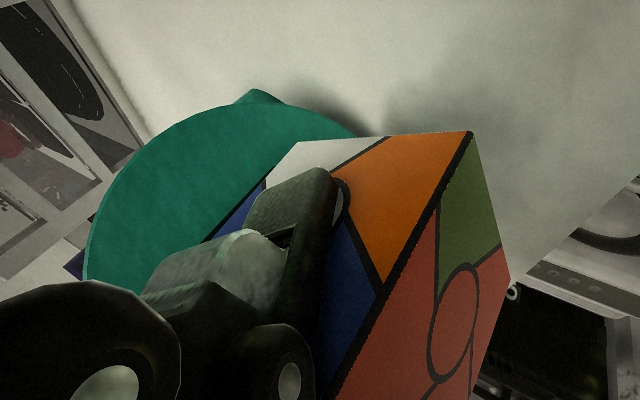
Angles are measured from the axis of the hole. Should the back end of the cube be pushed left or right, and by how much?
Left, 22°
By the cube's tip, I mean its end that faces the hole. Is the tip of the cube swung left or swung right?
It's swung left.
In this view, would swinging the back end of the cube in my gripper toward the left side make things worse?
No
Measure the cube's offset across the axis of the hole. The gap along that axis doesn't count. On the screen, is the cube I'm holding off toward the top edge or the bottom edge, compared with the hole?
top
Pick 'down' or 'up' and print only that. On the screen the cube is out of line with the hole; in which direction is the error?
up
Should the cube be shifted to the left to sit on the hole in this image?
No
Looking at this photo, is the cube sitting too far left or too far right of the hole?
It's sitting too far left.
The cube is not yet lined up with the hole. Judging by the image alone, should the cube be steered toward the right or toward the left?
Toward the right
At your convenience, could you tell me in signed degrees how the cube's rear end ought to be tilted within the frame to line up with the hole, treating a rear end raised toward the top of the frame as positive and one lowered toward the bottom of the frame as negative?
+8°
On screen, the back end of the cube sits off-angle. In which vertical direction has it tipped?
Down
